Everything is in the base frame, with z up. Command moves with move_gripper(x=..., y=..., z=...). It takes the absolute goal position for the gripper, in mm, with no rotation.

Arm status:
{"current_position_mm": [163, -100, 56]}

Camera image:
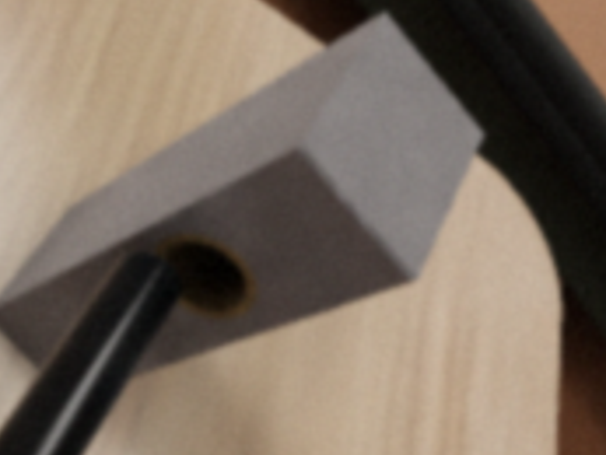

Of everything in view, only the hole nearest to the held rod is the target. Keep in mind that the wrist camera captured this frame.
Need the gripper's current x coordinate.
163
